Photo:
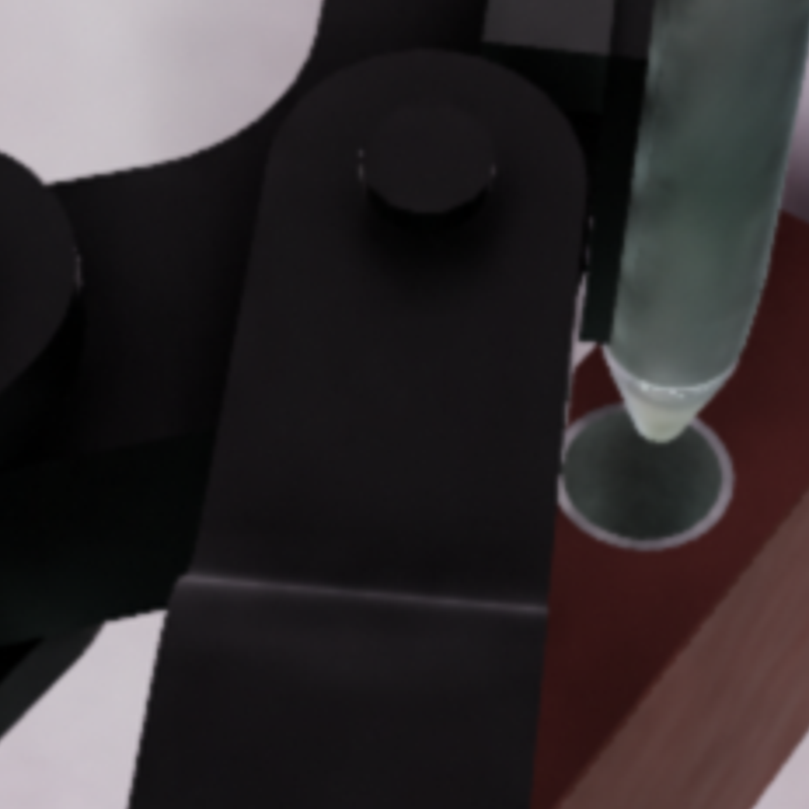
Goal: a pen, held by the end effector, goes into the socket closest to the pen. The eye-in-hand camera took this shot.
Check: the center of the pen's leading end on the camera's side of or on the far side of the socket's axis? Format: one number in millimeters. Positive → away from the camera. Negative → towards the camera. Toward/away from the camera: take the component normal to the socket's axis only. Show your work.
Leading end at (658,424), socket at (642,473)
Gap along the axis ≈ 8.7 mm
Pushed straight in, it lands at (649,504)
Its miss has a component of 29.5 px towards the camera
Scale that way ≈ 11.78 px/mm
Offset = 29.5 / 11.78 = 2.5 mm
=> -2.5
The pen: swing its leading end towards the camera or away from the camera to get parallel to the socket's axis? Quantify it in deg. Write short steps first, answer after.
Leading end at (658,424)
30 mm back along its center line: (702,135)
If it were straight, that would be at (696,105)
The difference has a component of 27.5 px towards the camera
At about 12.03 px/mm, that's 27.5 / 12.03 = 2.3 mm
Its back end leans asin(2.3 / 30) = 4° that way, so its leading end points away from the camera
=> Towards, 4°
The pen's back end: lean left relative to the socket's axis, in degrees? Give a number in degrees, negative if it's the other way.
-1
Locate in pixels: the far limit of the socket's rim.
(649,410)
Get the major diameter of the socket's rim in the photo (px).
160 px
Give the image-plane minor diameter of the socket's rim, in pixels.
128 px
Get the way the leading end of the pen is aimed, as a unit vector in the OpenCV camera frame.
[-0.10, 0.69, 0.72]
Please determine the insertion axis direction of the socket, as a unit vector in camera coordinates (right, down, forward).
[-0.09, 0.75, 0.66]
